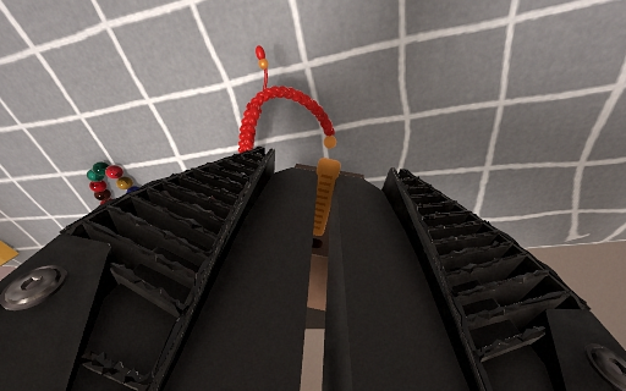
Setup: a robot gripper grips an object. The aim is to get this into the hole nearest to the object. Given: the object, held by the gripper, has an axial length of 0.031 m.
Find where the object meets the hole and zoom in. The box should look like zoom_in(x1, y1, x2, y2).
zoom_in(260, 180, 390, 310)
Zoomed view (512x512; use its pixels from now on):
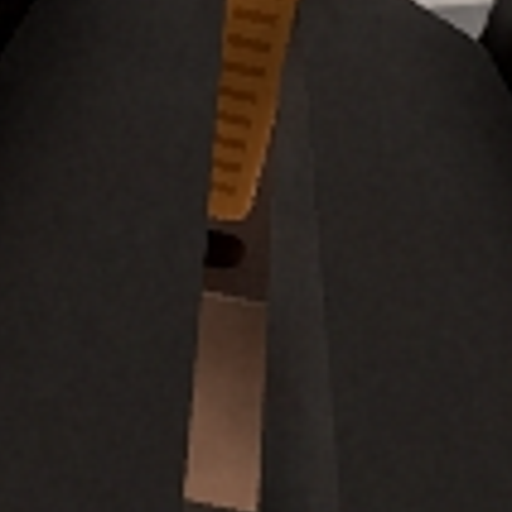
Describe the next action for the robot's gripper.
Swing the object's tail end 4 degrees left, pivoting on its leading end. Shift the object 2 mm away from the camera. Then slide it straight in.
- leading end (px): [211, 210]
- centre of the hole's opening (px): [204, 246]
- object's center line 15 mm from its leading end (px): [240, 83]
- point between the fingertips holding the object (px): [254, 23]
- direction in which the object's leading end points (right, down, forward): [-0.17, 0.83, 0.53]
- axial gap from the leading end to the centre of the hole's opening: 7 mm
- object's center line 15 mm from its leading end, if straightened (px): [229, 81]
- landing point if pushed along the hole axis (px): [203, 262]
